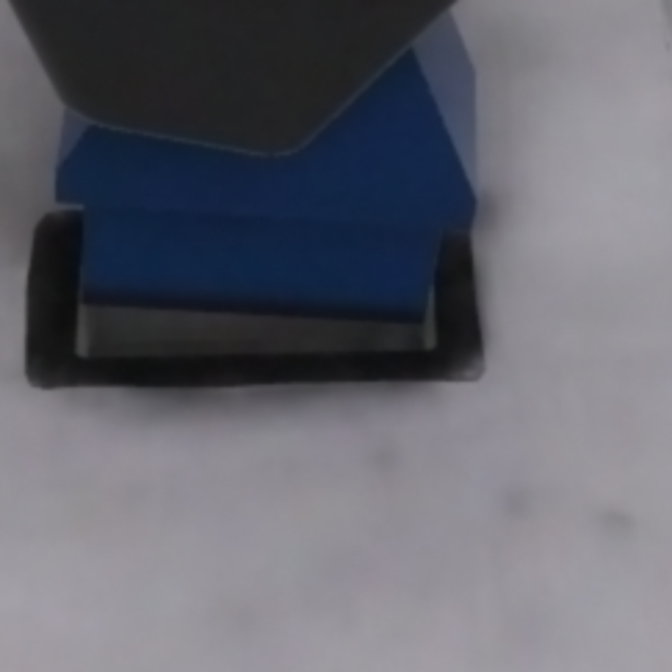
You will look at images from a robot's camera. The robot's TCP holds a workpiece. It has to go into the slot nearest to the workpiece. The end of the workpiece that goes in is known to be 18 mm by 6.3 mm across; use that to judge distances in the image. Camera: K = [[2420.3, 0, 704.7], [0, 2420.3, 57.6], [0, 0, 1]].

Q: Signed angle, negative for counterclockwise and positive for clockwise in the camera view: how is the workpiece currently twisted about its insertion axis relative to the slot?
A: 3°

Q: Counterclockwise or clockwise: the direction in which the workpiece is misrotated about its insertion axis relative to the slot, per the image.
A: clockwise

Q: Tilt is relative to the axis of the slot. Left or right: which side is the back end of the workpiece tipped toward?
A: Right

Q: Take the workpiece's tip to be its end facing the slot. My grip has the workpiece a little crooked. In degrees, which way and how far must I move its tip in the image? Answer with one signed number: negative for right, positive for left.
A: -4°

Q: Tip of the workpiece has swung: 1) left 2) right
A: 1
